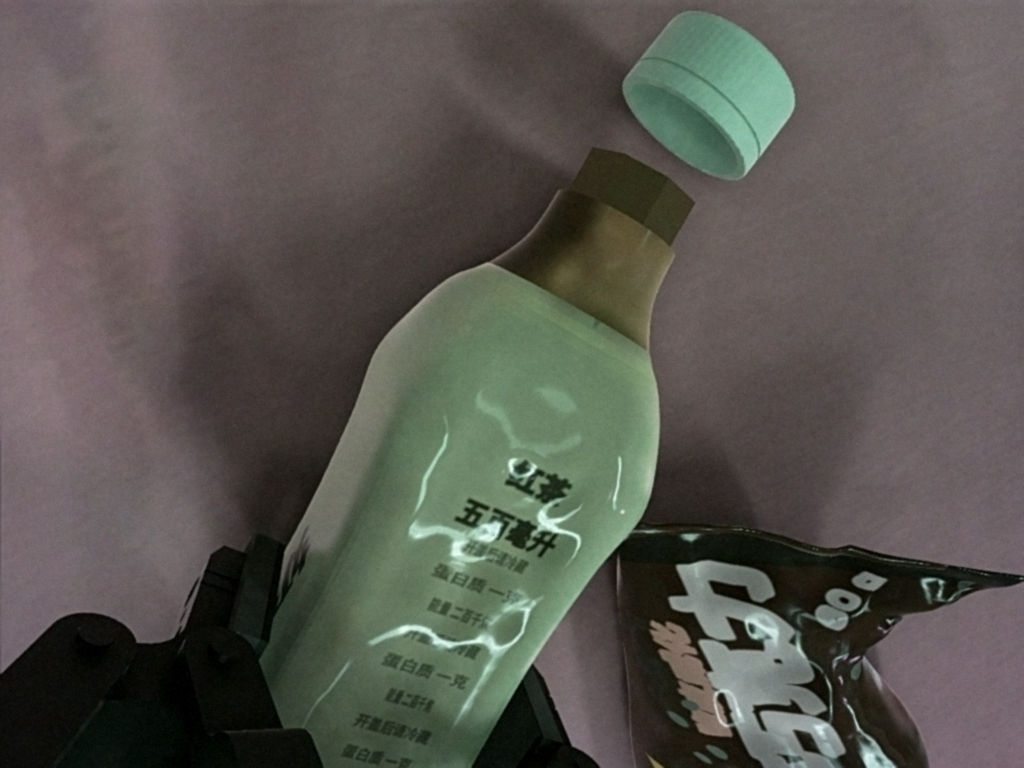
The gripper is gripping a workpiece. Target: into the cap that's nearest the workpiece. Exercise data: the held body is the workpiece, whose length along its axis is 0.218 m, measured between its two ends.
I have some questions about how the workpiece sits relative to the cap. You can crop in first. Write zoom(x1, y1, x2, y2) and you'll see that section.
zoom(340, 50, 860, 570)
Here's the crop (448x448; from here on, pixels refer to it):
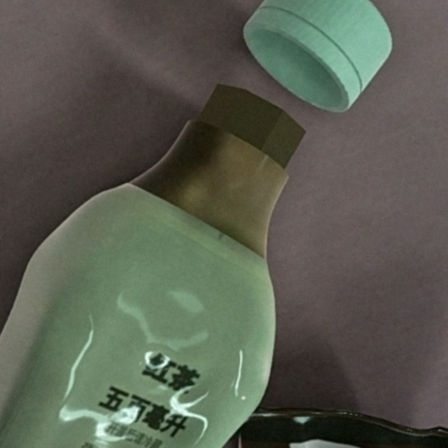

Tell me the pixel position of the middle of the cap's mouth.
[294, 69]

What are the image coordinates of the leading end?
[260, 112]

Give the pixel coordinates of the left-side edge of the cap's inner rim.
[249, 33]

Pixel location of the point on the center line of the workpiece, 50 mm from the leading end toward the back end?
[159, 289]

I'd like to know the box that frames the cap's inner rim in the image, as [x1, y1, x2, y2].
[249, 28, 342, 107]

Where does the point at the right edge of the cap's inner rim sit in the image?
[340, 105]

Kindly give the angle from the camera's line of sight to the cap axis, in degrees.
71°

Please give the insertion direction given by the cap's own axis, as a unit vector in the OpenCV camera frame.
[0.62, -0.78, -0.08]

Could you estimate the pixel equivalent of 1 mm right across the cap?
4.3

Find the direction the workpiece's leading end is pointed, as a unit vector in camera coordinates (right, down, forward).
[0.49, -0.87, -0.08]

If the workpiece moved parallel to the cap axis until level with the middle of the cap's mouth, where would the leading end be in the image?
[290, 74]

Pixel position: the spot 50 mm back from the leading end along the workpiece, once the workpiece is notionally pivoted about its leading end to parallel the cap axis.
[134, 273]

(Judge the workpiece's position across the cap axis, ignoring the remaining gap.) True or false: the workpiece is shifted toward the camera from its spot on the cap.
False

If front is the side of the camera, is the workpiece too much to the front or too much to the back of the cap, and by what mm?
Too much to the back, 4.6 mm.

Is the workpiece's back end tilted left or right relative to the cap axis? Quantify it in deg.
Right, 9°

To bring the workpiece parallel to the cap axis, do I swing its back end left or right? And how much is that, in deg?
Left, 9°
